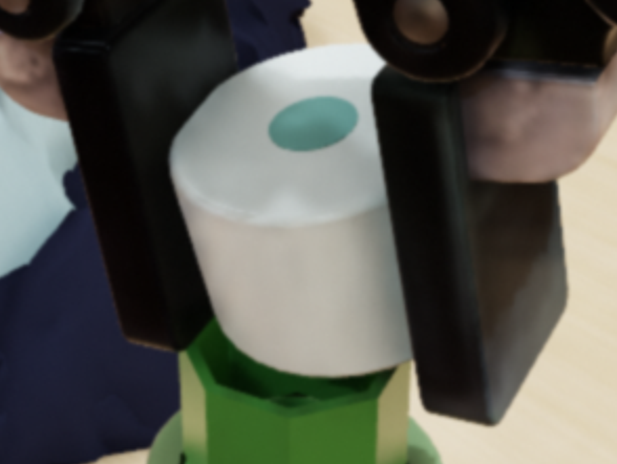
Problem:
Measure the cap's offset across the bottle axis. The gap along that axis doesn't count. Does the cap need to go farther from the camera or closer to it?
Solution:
Closer to the camera, by 3 mm.
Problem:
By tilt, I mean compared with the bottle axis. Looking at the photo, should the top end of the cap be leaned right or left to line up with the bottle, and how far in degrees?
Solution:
Right, 12.0°
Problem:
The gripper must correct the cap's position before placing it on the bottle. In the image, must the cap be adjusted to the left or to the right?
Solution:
To the left
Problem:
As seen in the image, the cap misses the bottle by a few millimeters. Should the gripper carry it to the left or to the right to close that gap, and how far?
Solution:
To the left, 6 mm
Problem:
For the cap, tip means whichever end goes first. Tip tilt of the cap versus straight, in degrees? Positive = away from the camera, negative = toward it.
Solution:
+3.8°
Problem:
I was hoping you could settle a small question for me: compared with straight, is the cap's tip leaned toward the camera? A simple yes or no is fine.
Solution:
No
